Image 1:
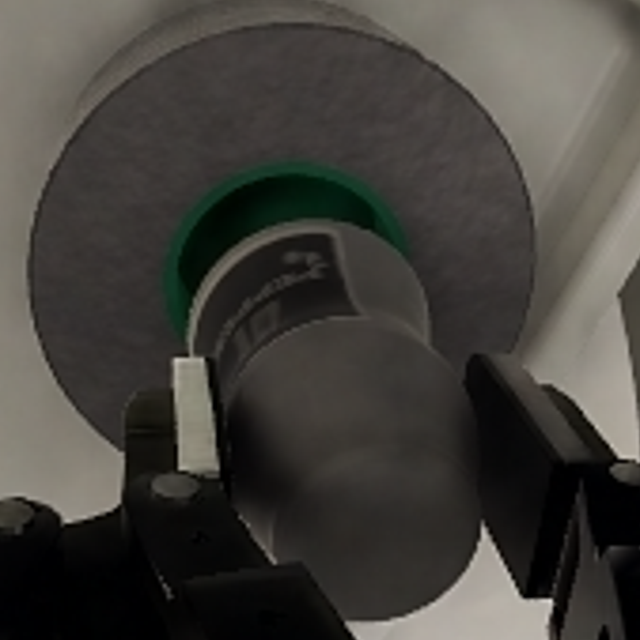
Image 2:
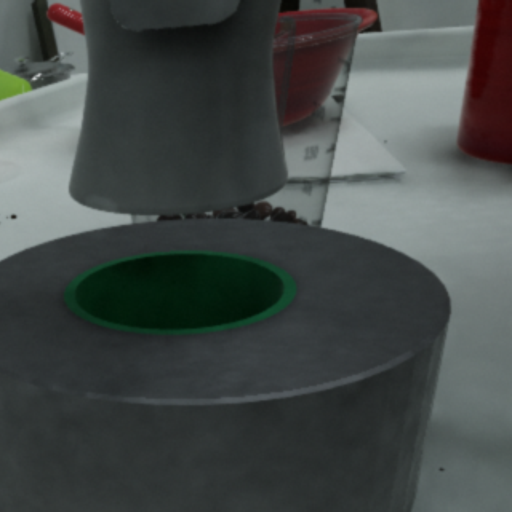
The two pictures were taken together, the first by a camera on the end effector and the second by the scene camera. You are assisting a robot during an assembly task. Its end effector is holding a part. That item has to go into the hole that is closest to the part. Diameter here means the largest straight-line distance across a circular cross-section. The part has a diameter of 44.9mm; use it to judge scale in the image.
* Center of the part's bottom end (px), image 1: (309, 334)
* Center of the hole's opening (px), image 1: (288, 282)
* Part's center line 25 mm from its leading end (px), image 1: (330, 394)
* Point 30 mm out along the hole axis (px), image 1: (309, 344)
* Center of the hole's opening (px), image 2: (174, 287)
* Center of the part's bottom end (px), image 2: (173, 184)
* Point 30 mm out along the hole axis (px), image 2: (175, 159)
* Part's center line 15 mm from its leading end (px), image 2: (175, 114)
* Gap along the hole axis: 24.6 mm
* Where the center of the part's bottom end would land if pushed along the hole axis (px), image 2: (172, 289)
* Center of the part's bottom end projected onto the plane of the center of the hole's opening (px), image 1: (292, 283)
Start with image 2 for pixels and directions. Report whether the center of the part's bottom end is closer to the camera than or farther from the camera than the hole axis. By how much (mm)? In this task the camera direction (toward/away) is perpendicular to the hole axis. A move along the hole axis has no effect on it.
0.7 mm closer
